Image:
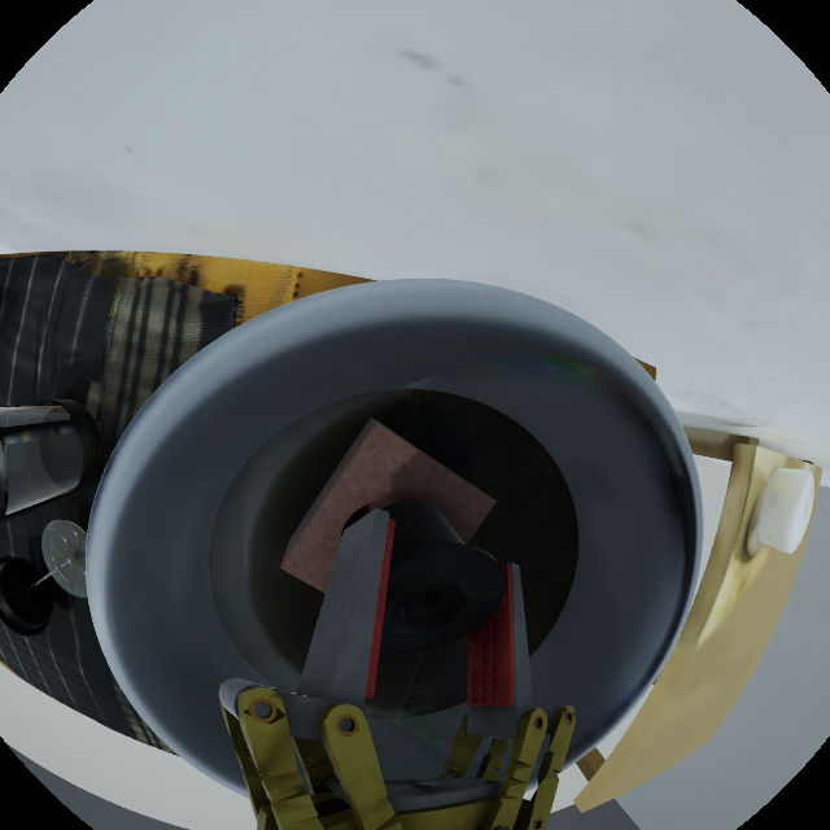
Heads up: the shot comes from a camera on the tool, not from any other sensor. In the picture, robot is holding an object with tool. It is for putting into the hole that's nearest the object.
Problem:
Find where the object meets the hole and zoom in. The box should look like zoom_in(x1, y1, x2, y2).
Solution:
zoom_in(300, 390, 540, 630)
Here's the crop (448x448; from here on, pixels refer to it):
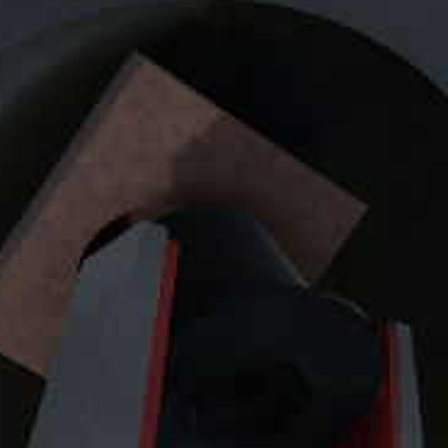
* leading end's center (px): (198, 268)
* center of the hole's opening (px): (161, 286)
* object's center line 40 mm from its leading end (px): (245, 387)
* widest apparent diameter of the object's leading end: 153 px
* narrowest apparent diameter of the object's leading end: 118 px
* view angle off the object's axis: 38.7 degrees
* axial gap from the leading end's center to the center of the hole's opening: 7.0 mm
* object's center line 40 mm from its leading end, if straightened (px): (237, 345)
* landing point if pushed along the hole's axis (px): (193, 258)
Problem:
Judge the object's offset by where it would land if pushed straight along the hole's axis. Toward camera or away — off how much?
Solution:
3.9 mm toward the camera.
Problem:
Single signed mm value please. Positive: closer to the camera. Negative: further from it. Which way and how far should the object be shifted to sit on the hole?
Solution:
-3.9
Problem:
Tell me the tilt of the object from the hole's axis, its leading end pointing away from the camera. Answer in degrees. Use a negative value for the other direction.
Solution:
-15.1
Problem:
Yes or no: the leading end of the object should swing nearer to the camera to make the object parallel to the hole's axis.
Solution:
no
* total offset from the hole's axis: 10.6 mm
